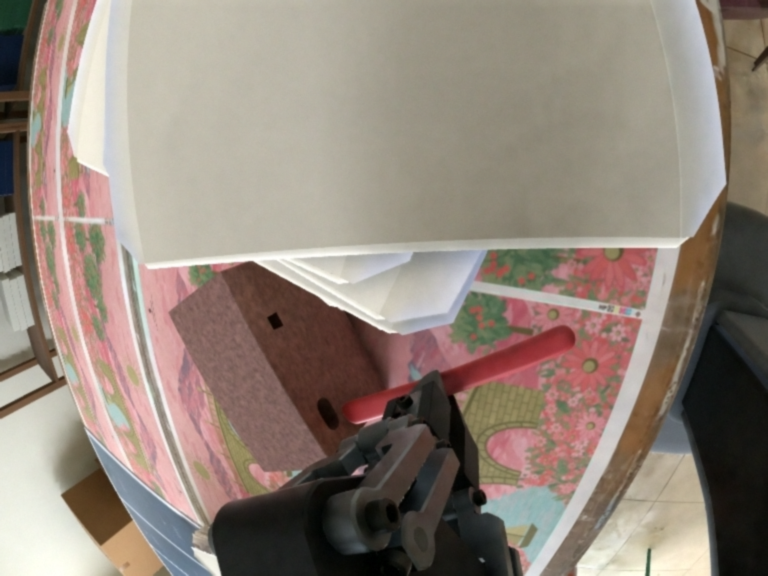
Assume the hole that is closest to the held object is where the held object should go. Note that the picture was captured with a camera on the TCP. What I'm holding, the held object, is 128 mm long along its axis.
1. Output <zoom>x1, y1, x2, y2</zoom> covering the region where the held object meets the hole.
<zoom>270, 360, 380, 470</zoom>
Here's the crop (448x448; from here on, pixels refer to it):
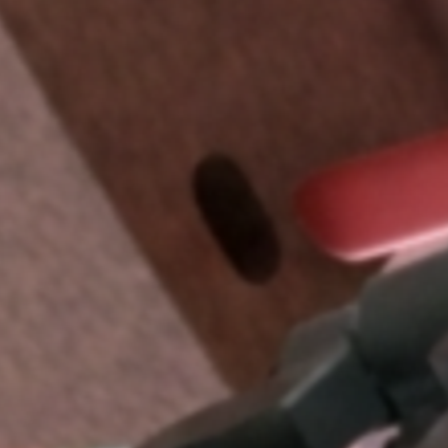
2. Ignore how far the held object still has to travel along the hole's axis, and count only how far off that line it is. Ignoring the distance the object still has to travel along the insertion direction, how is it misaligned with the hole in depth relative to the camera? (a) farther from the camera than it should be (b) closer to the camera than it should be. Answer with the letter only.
a
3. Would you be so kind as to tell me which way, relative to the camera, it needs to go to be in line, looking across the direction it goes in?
Toward the camera
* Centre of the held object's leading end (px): (306, 224)
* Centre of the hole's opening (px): (237, 219)
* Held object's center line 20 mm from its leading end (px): (413, 193)
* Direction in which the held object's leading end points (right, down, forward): [-0.75, 0.42, 0.51]
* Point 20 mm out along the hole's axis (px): (352, 193)
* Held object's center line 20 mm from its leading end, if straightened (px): (423, 198)
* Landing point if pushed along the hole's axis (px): (284, 229)
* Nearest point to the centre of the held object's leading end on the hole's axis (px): (260, 214)
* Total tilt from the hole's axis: 6 degrees
